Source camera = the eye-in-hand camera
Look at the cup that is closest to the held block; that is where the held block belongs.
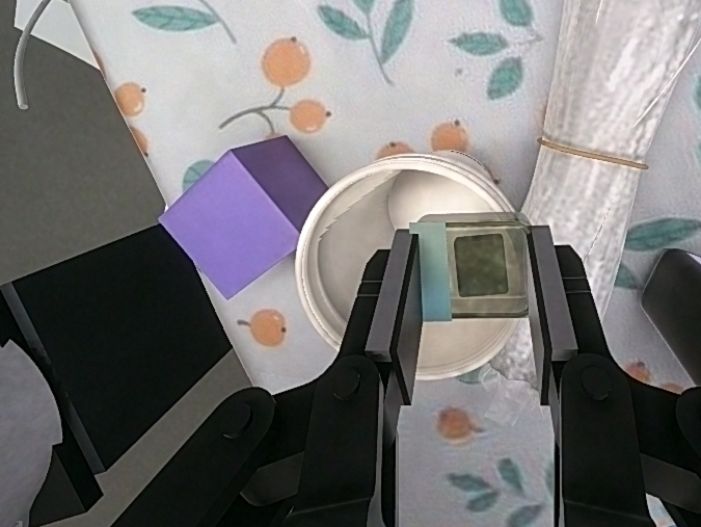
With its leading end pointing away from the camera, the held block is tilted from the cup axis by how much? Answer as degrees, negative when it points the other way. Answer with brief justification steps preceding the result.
Leading end at (475, 255)
10 mm back along its center line: (473, 266)
If it were straight, that would be at (473, 269)
The difference has a component of 2.9 px closer to the camera
At about 3.37 px/mm, that's 2.9 / 3.37 = 0.9 mm
Its rear end leans asin(0.9 / 10) = 5° that way, so its leading end points farther from the camera
So: +5
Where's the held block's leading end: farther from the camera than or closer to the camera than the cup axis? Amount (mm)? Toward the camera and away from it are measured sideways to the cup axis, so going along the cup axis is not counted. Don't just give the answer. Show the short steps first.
Leading end at (475, 255), cup at (409, 276)
Gap along the axis ≈ 2.9 mm
Pushed straight in, it lands at (475, 251)
Its miss has a component of 43.9 px closer to the camera
Scale that way ≈ 2.99 px/mm
Offset = 43.9 / 2.99 = 14.7 mm
So: 14.7 mm closer
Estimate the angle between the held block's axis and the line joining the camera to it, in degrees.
18
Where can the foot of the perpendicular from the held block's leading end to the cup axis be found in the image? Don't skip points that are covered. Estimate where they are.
(408, 280)
